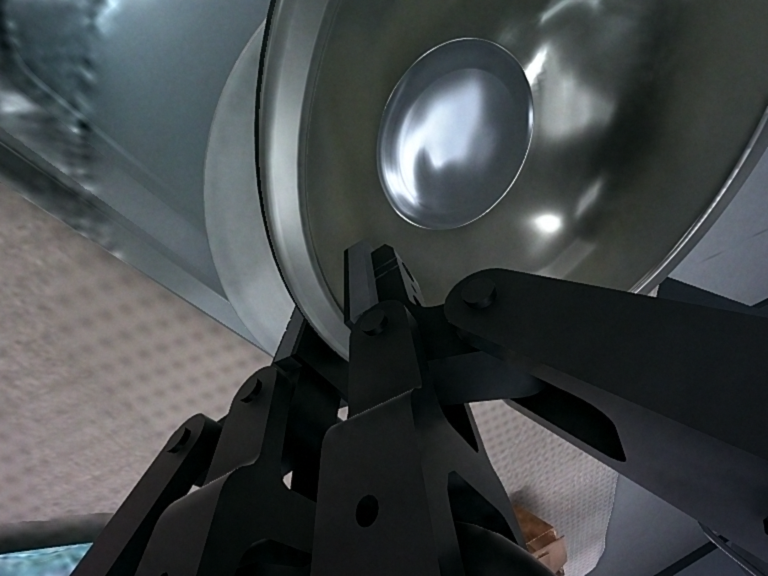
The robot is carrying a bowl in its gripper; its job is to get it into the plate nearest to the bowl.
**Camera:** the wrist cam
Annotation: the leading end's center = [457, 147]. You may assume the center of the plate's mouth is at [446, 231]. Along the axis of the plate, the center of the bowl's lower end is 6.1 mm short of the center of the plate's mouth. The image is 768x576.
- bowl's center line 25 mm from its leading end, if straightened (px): [498, 150]
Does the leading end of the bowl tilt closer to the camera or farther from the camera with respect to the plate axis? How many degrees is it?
4.3° closer
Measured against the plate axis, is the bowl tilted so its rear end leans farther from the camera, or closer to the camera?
farther
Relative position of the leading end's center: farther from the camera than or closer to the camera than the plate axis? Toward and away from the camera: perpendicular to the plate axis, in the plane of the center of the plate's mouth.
closer
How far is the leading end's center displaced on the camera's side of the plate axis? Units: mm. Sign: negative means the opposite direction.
11.8
